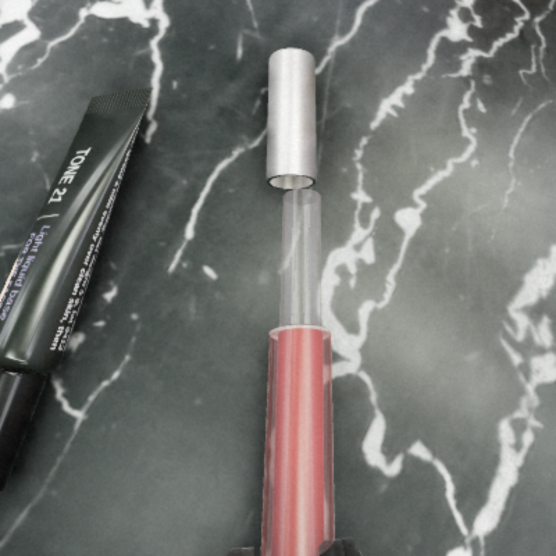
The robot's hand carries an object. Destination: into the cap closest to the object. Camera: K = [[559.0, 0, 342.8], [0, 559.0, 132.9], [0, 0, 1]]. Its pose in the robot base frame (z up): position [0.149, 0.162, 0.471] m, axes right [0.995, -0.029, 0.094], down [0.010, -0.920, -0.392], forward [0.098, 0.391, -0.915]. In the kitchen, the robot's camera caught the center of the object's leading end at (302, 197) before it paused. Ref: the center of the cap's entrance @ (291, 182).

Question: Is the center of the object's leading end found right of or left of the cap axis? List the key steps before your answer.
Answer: Leading end at (302, 197), cap at (291, 182)
Gap along the axis ≈ 3.5 mm
Pushed straight in, it lands at (302, 185)
Its miss has a component of 10.6 px right
Scale that way ≈ 3.57 px/mm
Offset = 10.6 / 3.57 = 3.0 mm
Answer: Right
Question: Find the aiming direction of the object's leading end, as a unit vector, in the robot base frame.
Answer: [0.02, 0.99, -0.17]
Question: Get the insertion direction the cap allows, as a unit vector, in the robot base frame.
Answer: [0.00, 1.00, 0.00]
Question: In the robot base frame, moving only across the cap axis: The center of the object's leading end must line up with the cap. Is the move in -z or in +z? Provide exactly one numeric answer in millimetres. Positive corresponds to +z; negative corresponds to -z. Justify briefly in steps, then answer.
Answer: Move right ≈ -3.0 mm, along [1.00, 0.00, 0.02]
Move away from the camera ≈ -2.4 mm, along [0.02, 0.00, -1.00]
z: -3.0 × 0.02 + -2.4 × -1.0 = 2.3 mm
Answer: 2.3
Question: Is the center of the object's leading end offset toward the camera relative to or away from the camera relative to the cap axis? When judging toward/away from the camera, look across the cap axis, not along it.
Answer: Away
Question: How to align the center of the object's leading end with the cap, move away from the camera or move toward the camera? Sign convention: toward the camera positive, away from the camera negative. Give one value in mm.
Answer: 2.4
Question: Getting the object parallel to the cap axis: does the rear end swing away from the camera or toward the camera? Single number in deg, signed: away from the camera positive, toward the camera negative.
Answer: 10
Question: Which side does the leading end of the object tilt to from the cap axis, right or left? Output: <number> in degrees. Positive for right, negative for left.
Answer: 1
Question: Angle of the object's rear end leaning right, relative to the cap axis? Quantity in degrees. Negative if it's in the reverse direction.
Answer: -1
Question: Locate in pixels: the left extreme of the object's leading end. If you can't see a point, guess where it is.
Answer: (283, 197)
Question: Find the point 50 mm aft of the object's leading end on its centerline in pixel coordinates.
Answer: (299, 391)
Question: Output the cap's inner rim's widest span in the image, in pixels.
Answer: 42 px
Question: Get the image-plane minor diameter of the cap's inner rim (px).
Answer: 13 px
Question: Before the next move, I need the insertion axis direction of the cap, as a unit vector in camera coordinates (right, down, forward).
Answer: [-0.03, -0.92, 0.39]
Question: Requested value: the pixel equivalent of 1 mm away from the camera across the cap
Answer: 1.1
